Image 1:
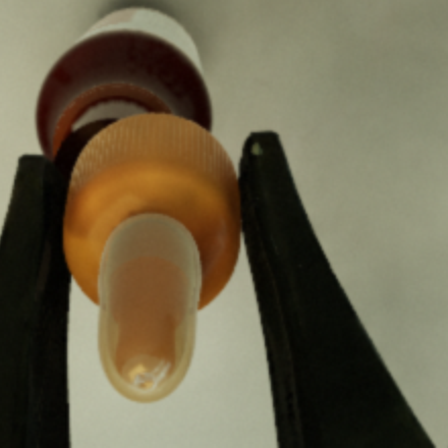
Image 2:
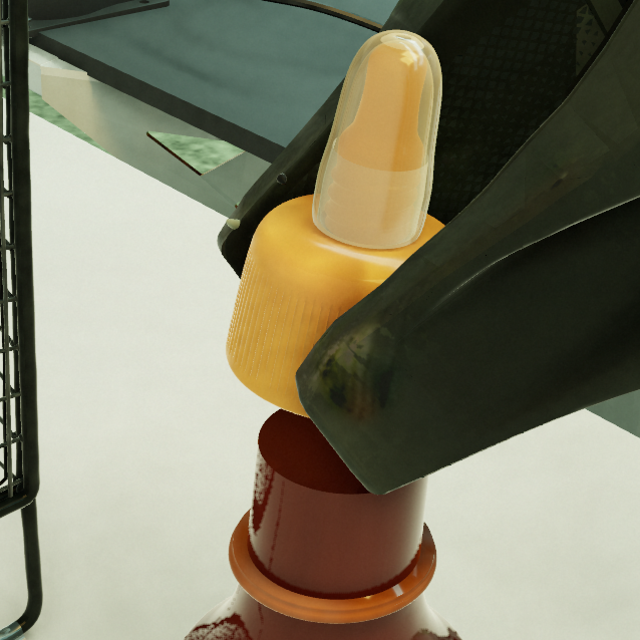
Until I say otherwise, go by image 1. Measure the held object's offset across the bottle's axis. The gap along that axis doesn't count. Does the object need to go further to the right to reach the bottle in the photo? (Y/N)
N

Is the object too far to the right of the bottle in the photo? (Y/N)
Y

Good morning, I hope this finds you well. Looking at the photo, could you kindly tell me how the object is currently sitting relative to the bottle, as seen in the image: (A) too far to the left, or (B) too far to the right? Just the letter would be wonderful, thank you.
B

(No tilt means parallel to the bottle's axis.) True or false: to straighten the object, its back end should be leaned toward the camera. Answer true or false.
true

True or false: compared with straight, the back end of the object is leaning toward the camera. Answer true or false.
false
